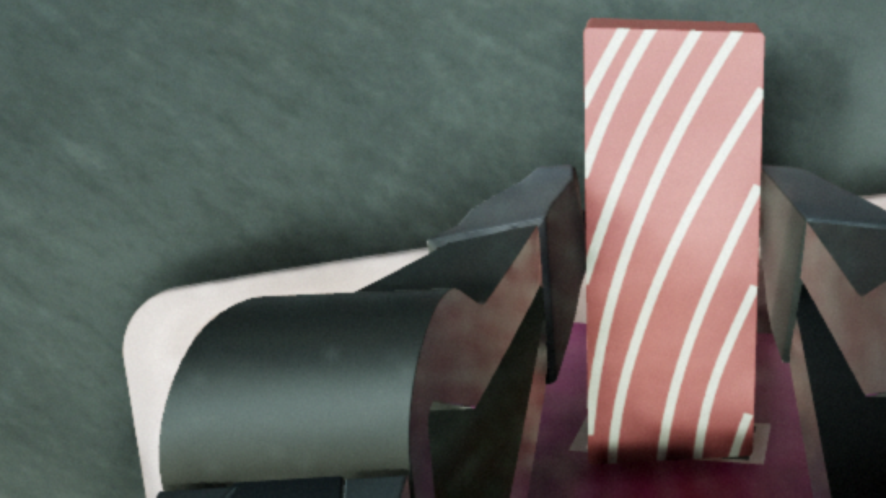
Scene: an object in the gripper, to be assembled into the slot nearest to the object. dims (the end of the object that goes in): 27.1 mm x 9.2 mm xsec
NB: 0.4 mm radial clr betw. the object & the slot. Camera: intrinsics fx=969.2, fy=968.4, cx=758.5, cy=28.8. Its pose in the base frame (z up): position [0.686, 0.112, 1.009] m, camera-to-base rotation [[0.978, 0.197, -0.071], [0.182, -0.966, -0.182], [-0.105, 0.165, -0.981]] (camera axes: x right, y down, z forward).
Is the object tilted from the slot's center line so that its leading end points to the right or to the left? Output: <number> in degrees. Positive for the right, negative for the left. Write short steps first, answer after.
Leading end at [670, 445]
50 mm back along its center line: [673, 162]
If it were straight, that would be at [667, 161]
The difference has a component of 6.5 px to the right
At about 6.26 px/mm, that's 6.5 / 6.26 = 1.0 mm
Its back end leans asin(1.0 / 50) = 1° that way, so its leading end points to the left
Answer: -1
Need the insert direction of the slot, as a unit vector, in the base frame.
[0.18, -0.98, 0.00]
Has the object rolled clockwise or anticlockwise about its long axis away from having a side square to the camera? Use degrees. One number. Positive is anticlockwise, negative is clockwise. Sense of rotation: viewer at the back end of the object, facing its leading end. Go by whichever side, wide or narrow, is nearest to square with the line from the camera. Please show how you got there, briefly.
Across its leading end, its midline runs from [589, 448] to [750, 441]
Square to the camera, that would run from [589, 447] to [750, 443]
So it's rolled about 2° anticlockwise
Answer: 2
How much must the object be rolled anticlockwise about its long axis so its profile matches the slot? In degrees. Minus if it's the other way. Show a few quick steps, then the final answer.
Across its leading end, its midline runs from [589, 448] to [750, 441]
Matched to the slot, that would run from [592, 438] to [749, 452]
So it's rolled about 13° anticlockwise
Answer: -13
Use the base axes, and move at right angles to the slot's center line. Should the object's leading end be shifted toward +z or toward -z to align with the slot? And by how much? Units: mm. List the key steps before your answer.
Move to the right ≈ 0.3 mm, along [0.96, 0.18, -0.20]
Move away from the viewer ≈ 2.5 mm, along [-0.20, -0.04, -0.98]
z: 0.3 × -0.2 + 2.5 × -0.98 = -2.5 mm
Answer: -z, 2.5 mm
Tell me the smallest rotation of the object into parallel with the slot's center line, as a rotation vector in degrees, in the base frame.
[-1, 0, 1]
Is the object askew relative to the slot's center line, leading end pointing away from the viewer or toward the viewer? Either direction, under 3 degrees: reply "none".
none
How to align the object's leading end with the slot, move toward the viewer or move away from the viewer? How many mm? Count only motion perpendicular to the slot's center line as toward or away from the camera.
away, 2.5 mm
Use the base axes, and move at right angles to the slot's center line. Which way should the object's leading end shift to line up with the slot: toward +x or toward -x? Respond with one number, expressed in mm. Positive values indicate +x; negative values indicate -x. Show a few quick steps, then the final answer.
Move to the right ≈ 0.3 mm, along [0.96, 0.18, -0.20]
Move away from the viewer ≈ 2.5 mm, along [-0.20, -0.04, -0.98]
x: 0.3 × 0.96 + 2.5 × -0.2 = -0.2 mm
Answer: -0.2
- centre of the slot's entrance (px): [672, 436]
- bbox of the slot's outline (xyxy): [584, 415, 756, 460]
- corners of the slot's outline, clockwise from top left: [601, 415], [756, 425], [749, 460], [584, 448]
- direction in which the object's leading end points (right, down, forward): [-0.03, 0.98, 0.18]
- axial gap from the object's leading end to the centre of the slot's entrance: 0.1 mm
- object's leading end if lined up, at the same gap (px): [672, 436]
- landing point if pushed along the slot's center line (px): [670, 445]
